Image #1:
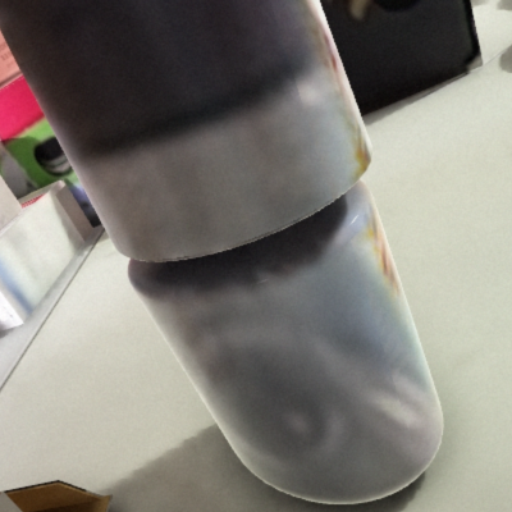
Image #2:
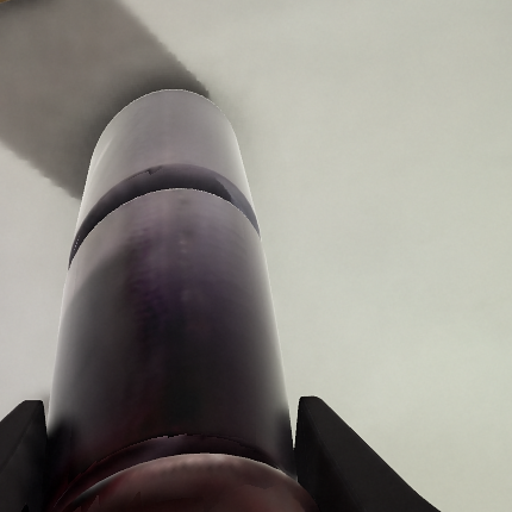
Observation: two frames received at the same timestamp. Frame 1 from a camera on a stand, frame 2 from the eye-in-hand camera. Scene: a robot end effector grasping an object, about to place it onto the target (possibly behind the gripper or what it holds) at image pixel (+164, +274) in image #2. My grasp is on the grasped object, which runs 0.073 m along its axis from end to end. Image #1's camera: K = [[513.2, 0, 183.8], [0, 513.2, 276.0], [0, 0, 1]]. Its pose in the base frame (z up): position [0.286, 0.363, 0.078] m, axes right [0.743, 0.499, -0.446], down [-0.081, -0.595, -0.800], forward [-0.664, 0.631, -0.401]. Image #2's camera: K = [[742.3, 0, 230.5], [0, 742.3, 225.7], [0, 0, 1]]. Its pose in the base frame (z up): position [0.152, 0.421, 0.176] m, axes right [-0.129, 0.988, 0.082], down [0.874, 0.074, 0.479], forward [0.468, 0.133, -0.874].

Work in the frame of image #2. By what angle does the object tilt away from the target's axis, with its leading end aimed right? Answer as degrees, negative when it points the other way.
0

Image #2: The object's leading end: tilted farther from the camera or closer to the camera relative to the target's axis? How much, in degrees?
1 degree closer

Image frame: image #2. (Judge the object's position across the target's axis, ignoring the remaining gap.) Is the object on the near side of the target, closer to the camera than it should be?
No

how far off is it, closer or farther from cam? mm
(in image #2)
farther, 1.8 mm

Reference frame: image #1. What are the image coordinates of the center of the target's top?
(232, 223)

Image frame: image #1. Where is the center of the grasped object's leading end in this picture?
(228, 194)

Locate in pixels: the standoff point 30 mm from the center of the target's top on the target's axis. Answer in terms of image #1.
(150, 55)

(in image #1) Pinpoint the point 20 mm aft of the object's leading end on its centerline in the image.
(175, 79)

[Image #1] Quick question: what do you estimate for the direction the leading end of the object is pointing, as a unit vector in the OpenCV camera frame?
[0.43, 0.80, 0.41]

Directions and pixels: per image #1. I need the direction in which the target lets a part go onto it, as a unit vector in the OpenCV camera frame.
[0.45, 0.80, 0.40]

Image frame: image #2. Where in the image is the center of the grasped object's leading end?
(165, 296)

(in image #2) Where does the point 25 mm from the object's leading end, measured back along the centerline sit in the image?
(166, 379)

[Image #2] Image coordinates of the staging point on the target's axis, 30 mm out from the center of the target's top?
(165, 368)

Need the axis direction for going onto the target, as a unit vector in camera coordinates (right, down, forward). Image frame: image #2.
[-0.08, -0.48, 0.87]

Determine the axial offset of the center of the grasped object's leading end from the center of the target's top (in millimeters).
5.4

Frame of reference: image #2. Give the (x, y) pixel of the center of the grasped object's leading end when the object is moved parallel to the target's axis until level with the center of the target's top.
(164, 281)

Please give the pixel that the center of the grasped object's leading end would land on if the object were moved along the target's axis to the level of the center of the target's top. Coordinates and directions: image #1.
(241, 221)

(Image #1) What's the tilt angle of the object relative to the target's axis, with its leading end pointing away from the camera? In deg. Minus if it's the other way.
0
